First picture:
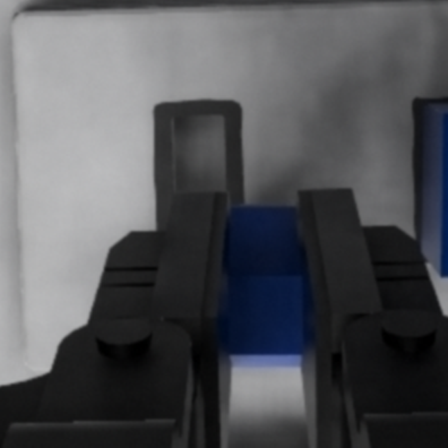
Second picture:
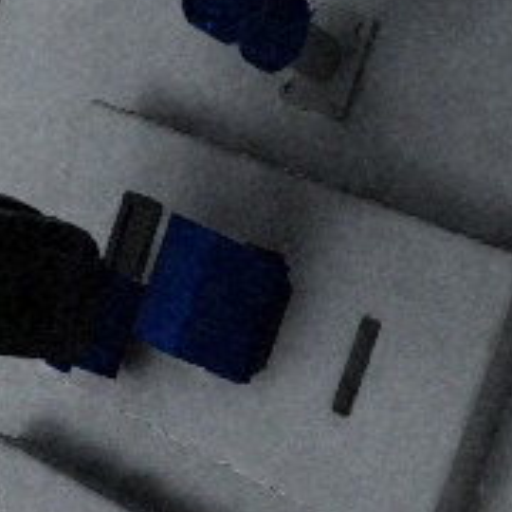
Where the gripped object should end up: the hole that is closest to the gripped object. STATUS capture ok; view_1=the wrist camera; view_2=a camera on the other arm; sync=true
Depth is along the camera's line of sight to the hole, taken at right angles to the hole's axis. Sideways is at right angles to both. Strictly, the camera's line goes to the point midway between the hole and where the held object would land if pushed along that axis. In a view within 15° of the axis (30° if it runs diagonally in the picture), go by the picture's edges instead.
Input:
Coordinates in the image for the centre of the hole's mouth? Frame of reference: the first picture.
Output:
(199, 185)

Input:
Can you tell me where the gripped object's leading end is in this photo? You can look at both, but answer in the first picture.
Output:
(263, 268)

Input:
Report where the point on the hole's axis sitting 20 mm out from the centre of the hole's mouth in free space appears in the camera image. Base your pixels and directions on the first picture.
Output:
(196, 209)

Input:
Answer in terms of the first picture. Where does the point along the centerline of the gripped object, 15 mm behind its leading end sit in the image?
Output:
(264, 293)

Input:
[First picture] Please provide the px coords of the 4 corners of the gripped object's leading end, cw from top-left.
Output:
(240, 203), (287, 203), (286, 332), (240, 332)

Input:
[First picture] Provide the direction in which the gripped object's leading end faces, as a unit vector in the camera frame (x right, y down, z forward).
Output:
[-0.03, -0.05, 1.00]

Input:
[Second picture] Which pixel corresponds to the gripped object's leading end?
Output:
(121, 328)

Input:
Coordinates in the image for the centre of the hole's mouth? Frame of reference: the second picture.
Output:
(125, 259)

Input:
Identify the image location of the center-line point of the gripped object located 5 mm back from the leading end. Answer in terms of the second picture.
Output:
(96, 318)

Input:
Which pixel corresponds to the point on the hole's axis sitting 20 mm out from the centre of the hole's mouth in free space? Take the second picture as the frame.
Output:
(23, 217)

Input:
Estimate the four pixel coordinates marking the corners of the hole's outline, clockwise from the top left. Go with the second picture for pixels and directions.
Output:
(130, 202), (153, 212), (120, 316), (97, 306)

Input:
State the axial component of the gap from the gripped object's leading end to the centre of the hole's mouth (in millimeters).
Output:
2.5

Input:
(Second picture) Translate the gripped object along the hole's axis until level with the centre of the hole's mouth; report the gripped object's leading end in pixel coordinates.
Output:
(133, 332)

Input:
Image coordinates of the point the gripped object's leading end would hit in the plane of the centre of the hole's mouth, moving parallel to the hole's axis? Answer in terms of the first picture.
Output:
(262, 264)

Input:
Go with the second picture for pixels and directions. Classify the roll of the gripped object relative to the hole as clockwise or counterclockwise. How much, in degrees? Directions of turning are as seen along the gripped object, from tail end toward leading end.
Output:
1.4° clockwise

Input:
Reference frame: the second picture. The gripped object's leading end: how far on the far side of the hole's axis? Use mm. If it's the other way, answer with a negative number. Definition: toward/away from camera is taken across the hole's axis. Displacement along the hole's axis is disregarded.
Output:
-8.0

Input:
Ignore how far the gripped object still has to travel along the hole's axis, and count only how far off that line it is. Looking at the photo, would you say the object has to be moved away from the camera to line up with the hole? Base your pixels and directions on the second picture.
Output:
Yes

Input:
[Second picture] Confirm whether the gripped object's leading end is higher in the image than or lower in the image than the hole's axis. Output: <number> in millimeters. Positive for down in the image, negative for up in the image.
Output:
11.6

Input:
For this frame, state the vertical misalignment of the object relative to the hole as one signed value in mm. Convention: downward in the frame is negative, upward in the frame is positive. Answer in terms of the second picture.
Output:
-11.6 mm

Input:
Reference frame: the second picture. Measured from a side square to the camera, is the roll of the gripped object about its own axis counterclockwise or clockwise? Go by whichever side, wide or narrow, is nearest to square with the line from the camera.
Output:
Clockwise
